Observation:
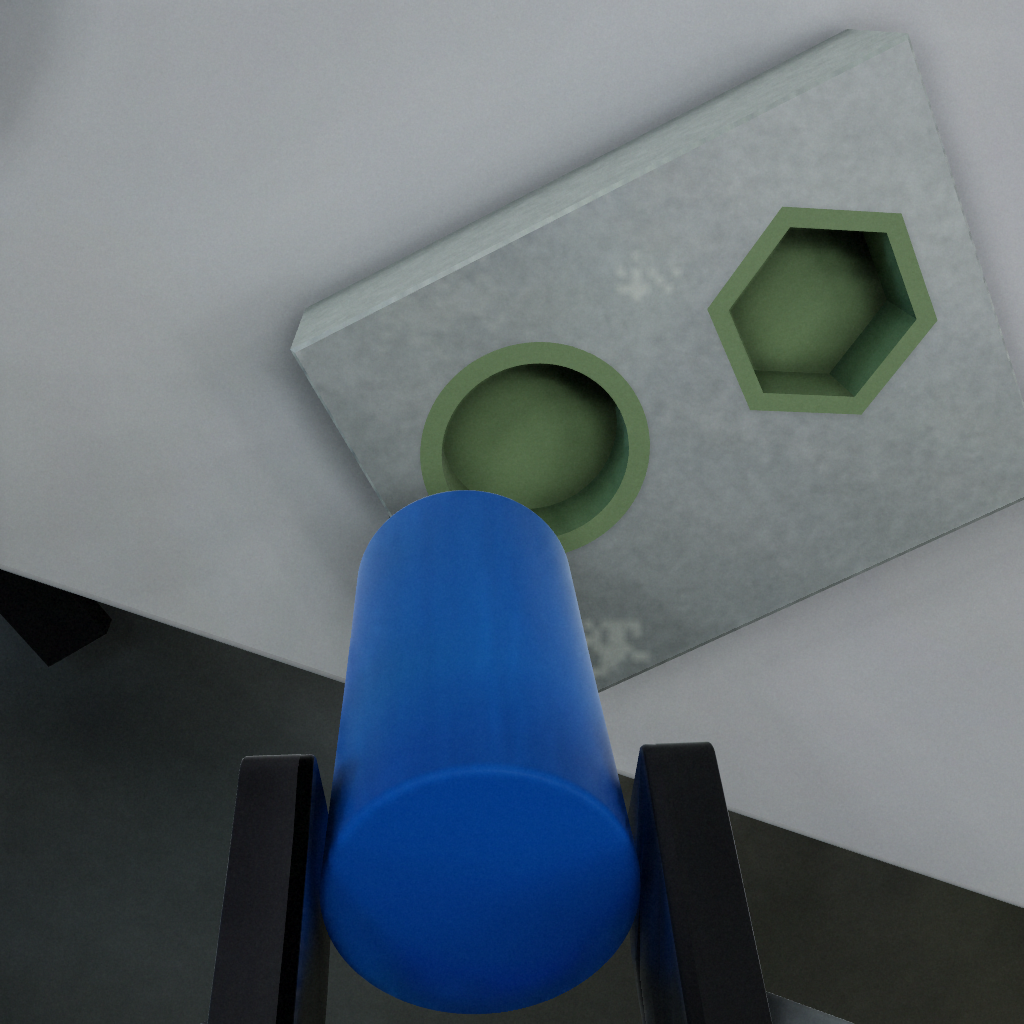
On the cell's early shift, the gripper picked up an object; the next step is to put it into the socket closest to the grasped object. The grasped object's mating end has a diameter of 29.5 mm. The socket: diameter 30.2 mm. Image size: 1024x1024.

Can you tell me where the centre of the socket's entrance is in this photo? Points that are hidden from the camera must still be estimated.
(535, 454)
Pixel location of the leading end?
(464, 585)
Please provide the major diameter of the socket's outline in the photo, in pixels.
188 px
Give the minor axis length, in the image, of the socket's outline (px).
173 px
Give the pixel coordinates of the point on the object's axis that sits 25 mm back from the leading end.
(468, 686)
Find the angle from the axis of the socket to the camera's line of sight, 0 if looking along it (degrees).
21.8°
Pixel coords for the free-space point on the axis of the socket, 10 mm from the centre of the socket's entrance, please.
(541, 478)
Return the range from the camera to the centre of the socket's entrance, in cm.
18.4 cm
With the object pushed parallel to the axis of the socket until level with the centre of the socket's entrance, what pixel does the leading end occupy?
(457, 500)
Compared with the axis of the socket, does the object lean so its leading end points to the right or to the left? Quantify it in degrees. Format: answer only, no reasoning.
right, 1.0°
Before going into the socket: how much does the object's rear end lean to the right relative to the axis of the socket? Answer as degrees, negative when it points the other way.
-1.0
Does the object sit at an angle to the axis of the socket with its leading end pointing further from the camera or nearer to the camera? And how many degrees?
nearer, 0.8°
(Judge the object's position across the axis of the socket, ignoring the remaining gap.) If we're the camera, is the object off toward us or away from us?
away from us
